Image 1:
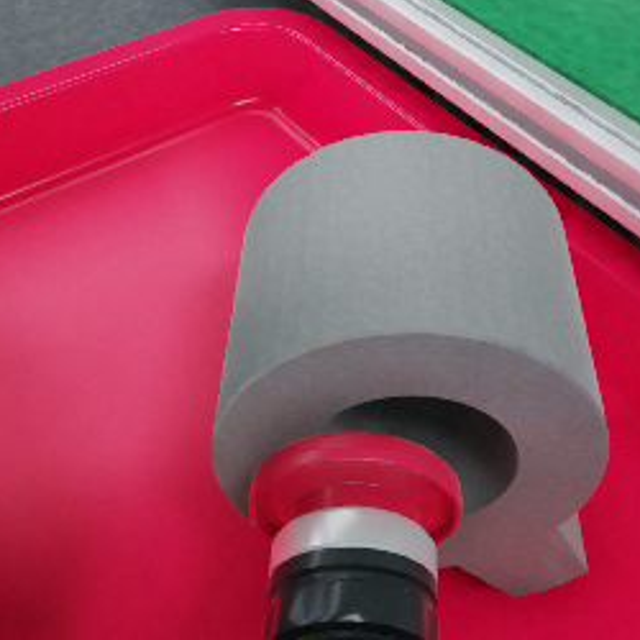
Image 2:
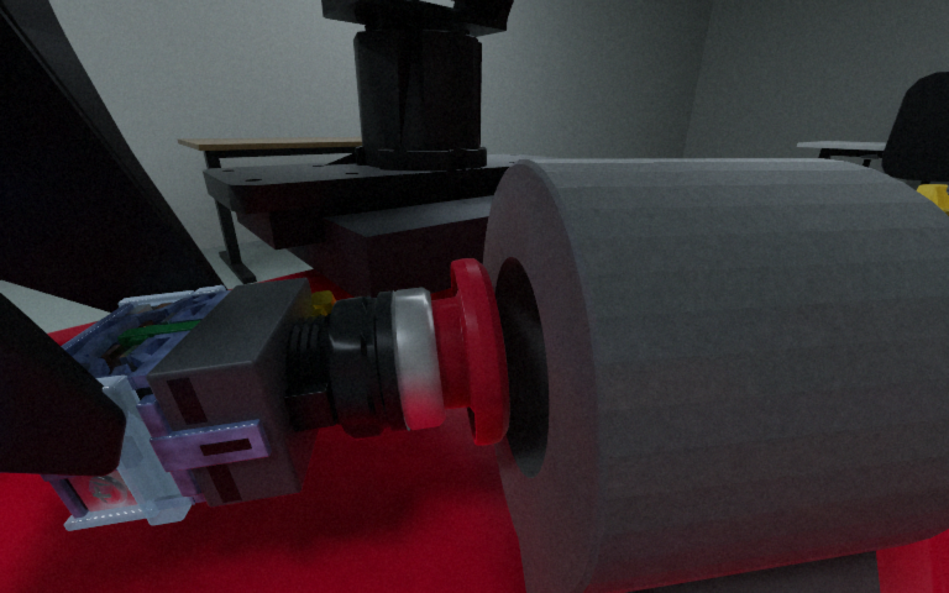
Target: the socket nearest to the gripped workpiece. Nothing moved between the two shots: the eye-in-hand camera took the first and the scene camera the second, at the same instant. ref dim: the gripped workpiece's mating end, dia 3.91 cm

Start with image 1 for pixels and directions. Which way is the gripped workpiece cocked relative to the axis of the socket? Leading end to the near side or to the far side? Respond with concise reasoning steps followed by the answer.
Leading end at (356, 475)
20 mm back along its center line: (353, 581)
If it were straight, that would be at (354, 576)
The difference has a component of 5.2 px to the far side
At about 3.06 px/mm, that's 5.2 / 3.06 = 1.7 mm
Its tail end leans asin(1.7 / 20) = 5° that way, so its leading end points to the near side
=> near side
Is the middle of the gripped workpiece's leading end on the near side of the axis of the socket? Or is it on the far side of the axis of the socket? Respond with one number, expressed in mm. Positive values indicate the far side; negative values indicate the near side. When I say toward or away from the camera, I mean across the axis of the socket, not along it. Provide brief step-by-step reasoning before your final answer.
Image 1: leading end at (356, 475), socket at (409, 465)
Image 2: leading end at (498, 345), socket at (514, 363)
Let g be the gap along the axis, d the offset away from image 1's camera, and s the offset to the right in image 1
s ≈ -10.0 mm
In image 1 it looks 1.5 mm out along the axis: 0.82 g + 0.57 d + 0.02 s = 1.5
In image 2 it looks -3.9 mm across the axis (down is positive): 0.84 d + 0.54 s = -3.9
Solving: g = 0.8 mm, d = 1.8 mm
=> +1.8
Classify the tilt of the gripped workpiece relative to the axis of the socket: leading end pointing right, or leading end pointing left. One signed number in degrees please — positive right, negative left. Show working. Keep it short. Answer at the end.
Leading end at (356, 475)
20 mm back along its center line: (353, 581)
If it were straight, that would be at (354, 576)
The difference has a component of 2.0 px left
At about 5.77 px/mm, that's 2.0 / 5.77 = 0.3 mm
Its tail end leans asin(0.3 / 20) = 1° that way, so its leading end points right
=> +1
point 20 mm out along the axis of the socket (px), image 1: (412, 566)
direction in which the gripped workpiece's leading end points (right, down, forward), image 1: [0.01, -0.66, 0.75]
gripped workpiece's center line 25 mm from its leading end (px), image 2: (382, 361)
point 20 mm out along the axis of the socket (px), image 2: (409, 371)
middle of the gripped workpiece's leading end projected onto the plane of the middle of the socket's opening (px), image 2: (502, 345)
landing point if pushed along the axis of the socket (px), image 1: (357, 470)
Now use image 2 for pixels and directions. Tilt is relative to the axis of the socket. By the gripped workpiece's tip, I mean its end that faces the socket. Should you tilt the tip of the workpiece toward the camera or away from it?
away
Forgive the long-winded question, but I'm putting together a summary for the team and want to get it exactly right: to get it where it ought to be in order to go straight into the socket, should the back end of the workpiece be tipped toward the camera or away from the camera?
Toward
